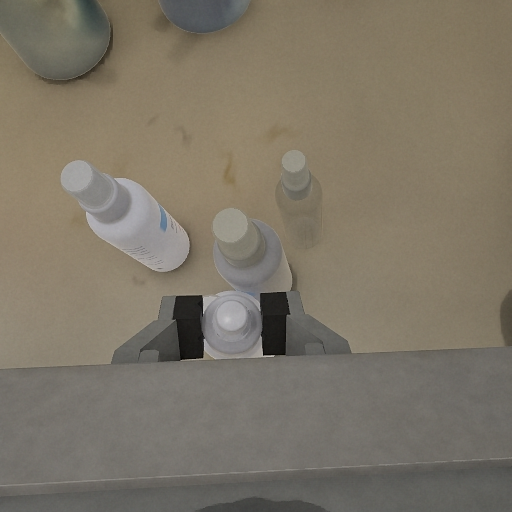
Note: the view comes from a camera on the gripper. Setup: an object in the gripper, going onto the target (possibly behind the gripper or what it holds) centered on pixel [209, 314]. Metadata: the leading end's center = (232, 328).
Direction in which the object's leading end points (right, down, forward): [-0.04, 0.27, 0.96]
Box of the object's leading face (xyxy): [204, 300, 260, 357]
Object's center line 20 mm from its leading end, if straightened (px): (222, 323)
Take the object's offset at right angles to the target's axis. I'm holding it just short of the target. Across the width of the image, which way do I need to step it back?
To the left.
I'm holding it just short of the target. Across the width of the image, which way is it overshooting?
To the right.
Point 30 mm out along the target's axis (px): (190, 304)
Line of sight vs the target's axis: 15 deg
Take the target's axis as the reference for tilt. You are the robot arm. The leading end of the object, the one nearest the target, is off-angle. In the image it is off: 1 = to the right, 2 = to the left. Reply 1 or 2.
2
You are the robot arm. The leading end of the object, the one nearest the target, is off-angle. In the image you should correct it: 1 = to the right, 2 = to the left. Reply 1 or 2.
1
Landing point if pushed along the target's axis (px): (237, 331)
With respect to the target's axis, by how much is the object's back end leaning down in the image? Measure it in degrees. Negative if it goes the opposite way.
-2
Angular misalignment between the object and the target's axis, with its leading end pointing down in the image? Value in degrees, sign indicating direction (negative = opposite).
+2
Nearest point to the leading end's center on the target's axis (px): (202, 310)
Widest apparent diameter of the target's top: 40 px
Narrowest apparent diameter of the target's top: 38 px
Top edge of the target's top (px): (210, 294)
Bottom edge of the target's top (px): (209, 334)
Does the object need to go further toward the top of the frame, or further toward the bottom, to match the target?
Further toward the top
